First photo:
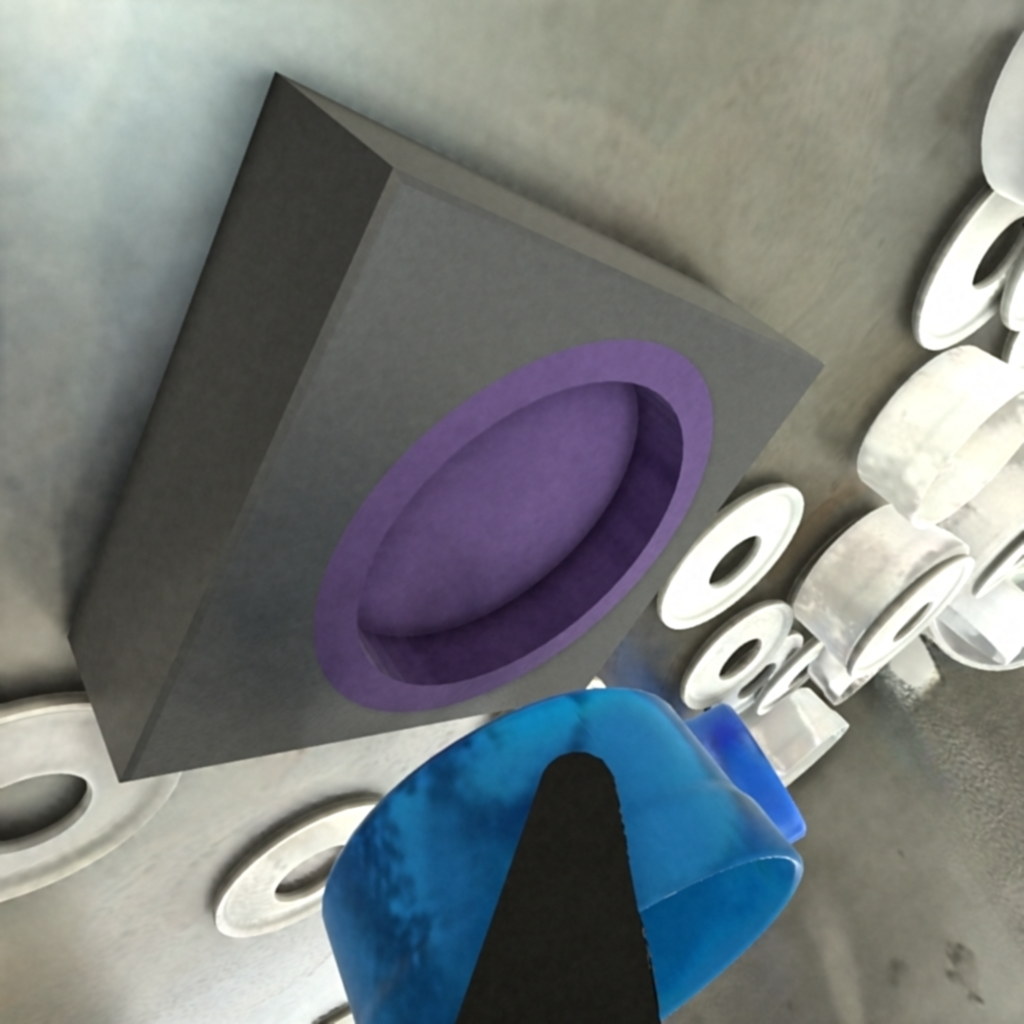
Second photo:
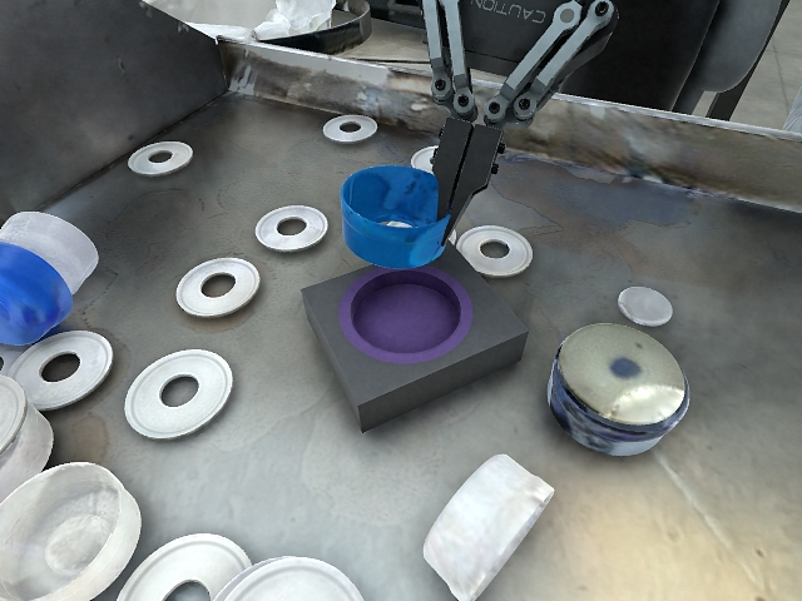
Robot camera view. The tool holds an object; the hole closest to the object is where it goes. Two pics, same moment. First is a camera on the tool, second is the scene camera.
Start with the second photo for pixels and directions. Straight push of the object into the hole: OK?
Not yet. Swing the object's tail end 7 deg to the left and 3 deg nearer to the camera, pivoting on its leading end. Move the object 5 mm to the right and 29 mm nearer to the camera. Then guide it straight in.
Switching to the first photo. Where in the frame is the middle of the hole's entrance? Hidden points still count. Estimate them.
[533, 548]
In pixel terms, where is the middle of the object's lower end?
[506, 812]
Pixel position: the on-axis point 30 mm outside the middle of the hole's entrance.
[658, 689]
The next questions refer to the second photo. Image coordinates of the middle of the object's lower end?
[394, 238]
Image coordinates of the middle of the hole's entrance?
[405, 308]
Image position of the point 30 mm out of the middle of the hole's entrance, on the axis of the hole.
[404, 269]
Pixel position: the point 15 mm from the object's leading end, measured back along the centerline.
[397, 215]
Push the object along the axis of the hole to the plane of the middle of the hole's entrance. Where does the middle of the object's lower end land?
[395, 272]
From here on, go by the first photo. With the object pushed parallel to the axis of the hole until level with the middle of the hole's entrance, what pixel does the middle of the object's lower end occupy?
[417, 679]
